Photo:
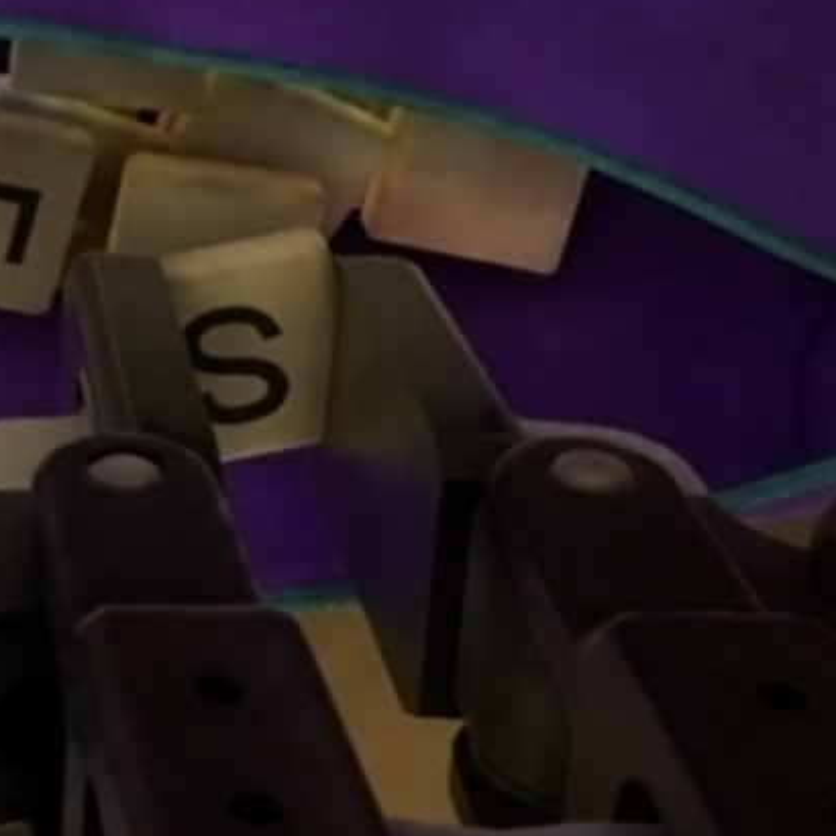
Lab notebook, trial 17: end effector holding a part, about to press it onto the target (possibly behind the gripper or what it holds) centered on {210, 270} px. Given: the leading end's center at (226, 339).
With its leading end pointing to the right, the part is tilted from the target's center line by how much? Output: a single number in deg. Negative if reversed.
-1
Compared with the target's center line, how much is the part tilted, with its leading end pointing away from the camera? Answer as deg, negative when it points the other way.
1
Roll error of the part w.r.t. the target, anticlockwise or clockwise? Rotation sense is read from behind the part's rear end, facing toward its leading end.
Anticlockwise
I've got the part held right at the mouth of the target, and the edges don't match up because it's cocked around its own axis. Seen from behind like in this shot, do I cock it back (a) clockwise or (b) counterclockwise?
a
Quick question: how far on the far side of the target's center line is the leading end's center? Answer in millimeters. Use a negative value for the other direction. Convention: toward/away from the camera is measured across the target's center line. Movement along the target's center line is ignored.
-3
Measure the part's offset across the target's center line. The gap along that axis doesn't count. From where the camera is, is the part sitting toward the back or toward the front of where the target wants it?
front
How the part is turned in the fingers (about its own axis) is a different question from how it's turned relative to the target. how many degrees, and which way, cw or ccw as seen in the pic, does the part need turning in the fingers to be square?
14° cw
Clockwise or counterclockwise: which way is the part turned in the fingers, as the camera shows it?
counterclockwise
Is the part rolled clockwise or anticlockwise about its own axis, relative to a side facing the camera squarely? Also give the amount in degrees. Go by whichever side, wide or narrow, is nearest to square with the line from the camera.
7° clockwise
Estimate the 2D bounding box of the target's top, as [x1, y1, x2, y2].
[94, 168, 330, 368]
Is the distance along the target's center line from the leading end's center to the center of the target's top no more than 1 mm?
No
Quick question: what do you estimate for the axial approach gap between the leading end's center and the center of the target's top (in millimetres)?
19
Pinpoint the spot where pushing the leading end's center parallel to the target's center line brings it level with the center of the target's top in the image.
(199, 242)
